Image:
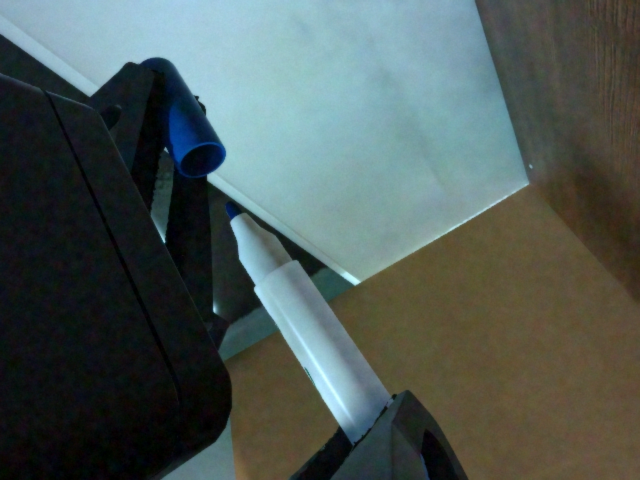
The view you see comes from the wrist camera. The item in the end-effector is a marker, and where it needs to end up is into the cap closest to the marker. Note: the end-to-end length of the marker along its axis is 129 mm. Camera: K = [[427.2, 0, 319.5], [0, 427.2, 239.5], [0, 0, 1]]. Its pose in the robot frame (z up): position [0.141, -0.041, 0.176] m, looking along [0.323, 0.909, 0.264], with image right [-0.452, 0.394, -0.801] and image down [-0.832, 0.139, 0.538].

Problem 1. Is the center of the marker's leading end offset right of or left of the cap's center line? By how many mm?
Right, 0.5 mm
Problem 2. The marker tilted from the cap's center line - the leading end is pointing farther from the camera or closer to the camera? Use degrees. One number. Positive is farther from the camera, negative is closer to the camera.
-7.8
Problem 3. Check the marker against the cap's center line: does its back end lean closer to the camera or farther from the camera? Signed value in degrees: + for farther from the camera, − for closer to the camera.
+7.8
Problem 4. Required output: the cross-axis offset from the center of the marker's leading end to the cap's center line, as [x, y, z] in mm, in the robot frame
[0.2, -7.8, -2.9]
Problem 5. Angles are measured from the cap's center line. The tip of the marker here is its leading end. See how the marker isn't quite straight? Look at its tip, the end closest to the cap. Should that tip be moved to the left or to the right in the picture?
Right
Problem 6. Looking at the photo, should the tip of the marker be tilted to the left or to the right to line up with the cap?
To the right.
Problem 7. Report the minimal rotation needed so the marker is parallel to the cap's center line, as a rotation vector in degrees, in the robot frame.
[-1, 1, 9]
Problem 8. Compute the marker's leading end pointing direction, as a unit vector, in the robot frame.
[0.99, -0.15, 0.07]
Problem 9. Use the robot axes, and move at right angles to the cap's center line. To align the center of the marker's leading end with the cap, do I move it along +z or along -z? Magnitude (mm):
-z, 2.9 mm
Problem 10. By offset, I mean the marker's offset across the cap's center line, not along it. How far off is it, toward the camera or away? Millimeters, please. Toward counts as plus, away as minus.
-8.3 mm
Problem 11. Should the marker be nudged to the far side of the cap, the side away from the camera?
No
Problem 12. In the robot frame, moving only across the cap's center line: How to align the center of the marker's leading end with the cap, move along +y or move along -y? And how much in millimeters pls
-y, 7.8 mm
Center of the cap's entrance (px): [202, 160]
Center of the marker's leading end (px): [227, 201]
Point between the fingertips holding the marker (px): [392, 424]
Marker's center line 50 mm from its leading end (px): [318, 340]
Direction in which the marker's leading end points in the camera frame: [-0.56, -0.80, 0.20]
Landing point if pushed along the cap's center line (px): [211, 174]
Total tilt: 8.8 degrees
